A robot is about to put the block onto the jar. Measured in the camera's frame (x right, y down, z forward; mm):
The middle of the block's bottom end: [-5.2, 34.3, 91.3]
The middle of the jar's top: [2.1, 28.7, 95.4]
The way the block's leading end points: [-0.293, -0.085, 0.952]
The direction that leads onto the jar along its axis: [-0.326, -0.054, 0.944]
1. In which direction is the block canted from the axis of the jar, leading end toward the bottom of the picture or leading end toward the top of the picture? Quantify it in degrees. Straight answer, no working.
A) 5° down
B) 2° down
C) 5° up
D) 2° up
D
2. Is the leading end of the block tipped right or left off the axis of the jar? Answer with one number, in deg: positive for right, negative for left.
2
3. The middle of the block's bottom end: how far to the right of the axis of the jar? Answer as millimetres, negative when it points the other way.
-8.4
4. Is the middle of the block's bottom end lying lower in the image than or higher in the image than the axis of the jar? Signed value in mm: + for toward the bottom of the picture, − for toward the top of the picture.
5.4
